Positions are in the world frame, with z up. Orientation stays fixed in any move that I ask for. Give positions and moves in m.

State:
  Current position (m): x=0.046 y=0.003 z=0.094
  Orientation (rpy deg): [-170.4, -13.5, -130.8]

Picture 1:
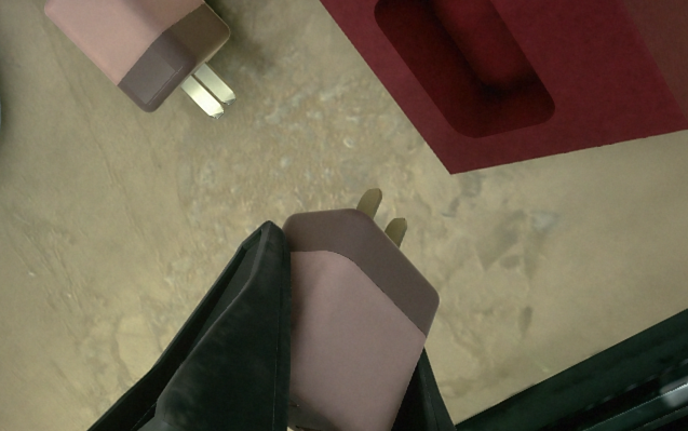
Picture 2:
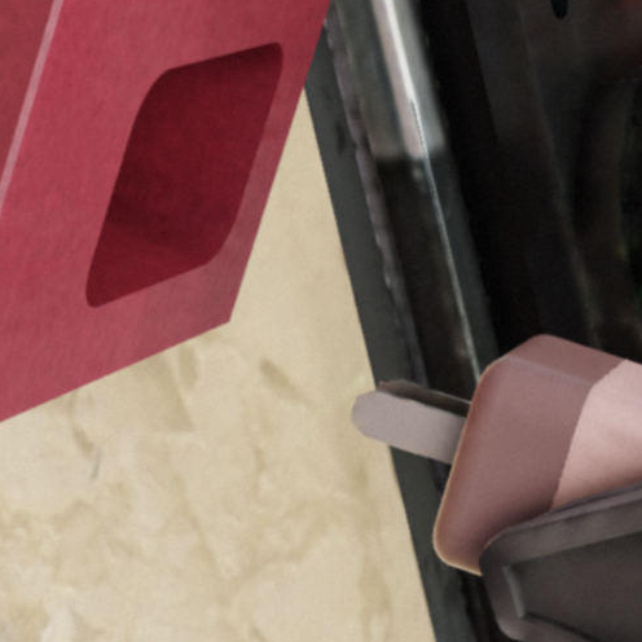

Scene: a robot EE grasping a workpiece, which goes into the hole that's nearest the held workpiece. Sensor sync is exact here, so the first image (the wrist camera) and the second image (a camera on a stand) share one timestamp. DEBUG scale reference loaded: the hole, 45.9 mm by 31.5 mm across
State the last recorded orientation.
[-170.4, -13.5, -130.8]

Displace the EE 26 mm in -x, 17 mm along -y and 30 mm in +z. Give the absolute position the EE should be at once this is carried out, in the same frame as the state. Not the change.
x=0.020 y=-0.014 z=0.124
